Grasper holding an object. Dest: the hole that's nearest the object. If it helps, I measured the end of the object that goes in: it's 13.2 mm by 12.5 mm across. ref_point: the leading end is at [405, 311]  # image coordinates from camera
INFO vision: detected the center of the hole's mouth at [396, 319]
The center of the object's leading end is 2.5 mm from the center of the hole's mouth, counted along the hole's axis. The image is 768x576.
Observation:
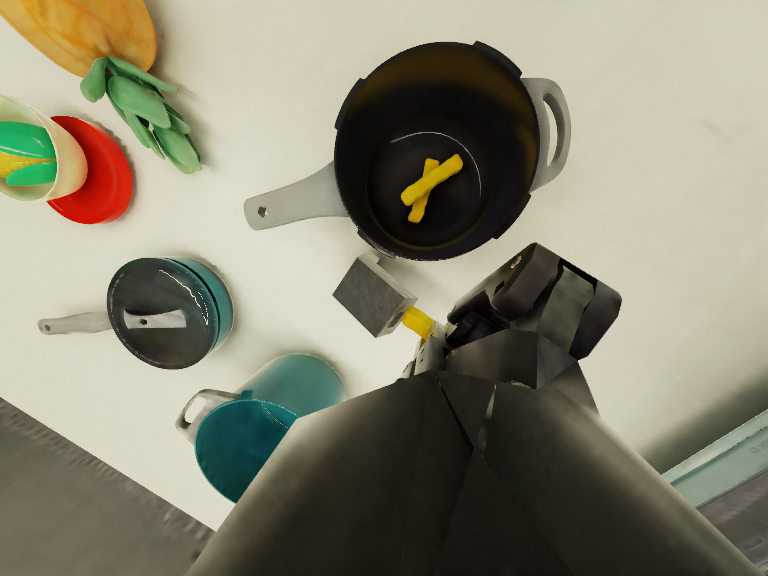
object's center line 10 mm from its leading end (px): [416, 320]
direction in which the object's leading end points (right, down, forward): [-0.76, -0.59, 0.27]
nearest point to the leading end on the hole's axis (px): [398, 321]
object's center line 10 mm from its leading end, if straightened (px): [415, 321]
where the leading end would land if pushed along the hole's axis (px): [402, 309]

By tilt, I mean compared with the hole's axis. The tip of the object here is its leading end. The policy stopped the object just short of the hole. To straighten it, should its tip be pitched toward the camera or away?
Its tip should be pitched away from the camera.

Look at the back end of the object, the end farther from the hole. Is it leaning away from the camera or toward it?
Away

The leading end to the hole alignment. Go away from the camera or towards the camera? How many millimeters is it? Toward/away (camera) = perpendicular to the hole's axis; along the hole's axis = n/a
Can't tell exactly from this view: somewhere between 1.0 mm towards and 11.0 mm away. I'd look again from closer, or from another side.

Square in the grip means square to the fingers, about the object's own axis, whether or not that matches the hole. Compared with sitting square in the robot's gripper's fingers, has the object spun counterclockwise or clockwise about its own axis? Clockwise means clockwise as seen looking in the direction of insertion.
counterclockwise

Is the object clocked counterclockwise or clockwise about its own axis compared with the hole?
counterclockwise
